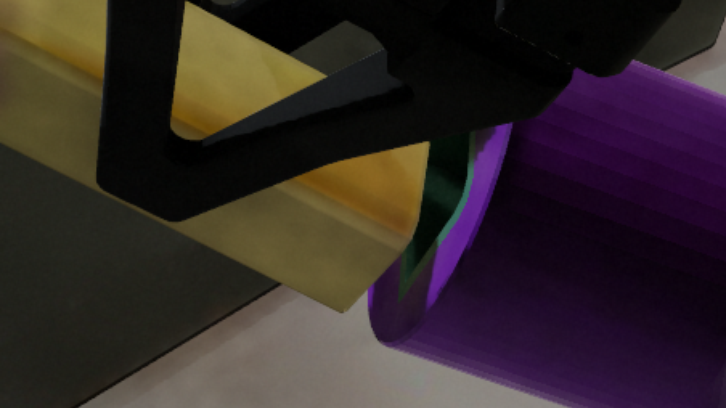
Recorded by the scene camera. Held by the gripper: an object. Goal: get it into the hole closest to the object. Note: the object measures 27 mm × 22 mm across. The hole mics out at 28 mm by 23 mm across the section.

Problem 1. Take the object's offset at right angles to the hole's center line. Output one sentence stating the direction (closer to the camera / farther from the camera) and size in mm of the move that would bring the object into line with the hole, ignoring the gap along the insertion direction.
Move it 3.2 mm closer to the camera.
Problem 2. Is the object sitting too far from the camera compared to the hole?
Yes
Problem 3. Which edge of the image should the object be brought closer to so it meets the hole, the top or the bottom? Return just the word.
top
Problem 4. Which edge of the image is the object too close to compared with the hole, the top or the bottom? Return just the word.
bottom
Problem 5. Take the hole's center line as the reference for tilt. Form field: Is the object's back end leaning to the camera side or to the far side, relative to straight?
The back end leans 2.6° to the camera side.
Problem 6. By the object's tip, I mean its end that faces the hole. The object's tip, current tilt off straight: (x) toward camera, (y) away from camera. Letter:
y
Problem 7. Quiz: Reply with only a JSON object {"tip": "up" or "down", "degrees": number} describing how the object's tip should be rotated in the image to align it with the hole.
{"tip": "up", "degrees": 7.7}
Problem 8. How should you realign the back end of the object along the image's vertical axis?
Tilt it down
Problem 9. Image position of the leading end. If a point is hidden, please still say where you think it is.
[391, 218]
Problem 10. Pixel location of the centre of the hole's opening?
[439, 176]
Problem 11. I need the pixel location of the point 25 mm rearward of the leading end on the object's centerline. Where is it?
[257, 148]
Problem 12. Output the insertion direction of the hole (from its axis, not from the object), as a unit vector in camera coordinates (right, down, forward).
[0.90, 0.33, 0.29]
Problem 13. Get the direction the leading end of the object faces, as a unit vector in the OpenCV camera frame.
[0.83, 0.45, 0.33]
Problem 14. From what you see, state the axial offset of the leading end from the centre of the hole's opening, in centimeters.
0.43
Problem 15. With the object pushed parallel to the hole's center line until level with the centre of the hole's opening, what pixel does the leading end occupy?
[415, 226]
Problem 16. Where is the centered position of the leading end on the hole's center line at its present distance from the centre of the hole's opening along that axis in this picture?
[414, 167]
